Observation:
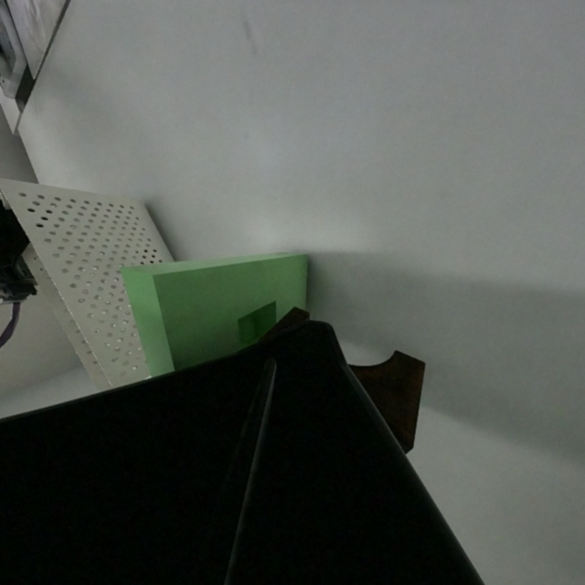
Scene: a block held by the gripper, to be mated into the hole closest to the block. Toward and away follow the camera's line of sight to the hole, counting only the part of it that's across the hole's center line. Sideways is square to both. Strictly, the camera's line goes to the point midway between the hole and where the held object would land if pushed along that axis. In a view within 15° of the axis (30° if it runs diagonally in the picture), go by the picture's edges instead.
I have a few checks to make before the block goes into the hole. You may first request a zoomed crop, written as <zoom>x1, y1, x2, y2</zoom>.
<zoom>200, 260, 450, 510</zoom>
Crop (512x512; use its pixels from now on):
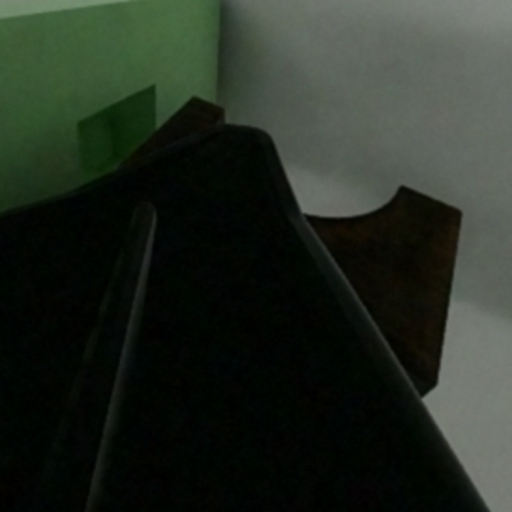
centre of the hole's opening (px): (124, 151)
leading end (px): (164, 167)
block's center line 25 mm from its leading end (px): (248, 217)
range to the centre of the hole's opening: 9.8 cm
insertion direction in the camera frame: [-0.86, -0.16, 0.48]
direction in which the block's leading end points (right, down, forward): [-0.80, -0.30, 0.52]
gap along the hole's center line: 11.2 mm
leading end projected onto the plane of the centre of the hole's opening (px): (130, 154)
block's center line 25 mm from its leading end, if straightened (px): (255, 199)

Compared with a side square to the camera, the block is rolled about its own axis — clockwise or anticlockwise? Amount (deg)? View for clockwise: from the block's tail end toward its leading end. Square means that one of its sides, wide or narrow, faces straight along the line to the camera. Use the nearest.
clockwise, 28 degrees

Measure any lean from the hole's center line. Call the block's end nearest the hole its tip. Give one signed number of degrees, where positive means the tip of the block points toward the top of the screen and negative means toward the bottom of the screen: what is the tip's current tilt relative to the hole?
9

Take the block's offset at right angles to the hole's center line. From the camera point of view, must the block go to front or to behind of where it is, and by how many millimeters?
To front, 3.7 mm

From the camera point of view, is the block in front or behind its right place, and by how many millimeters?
Behind, 3.7 mm

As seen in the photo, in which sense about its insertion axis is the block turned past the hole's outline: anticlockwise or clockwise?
anticlockwise

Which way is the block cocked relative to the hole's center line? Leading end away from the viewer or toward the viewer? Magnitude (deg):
away, 1 degree
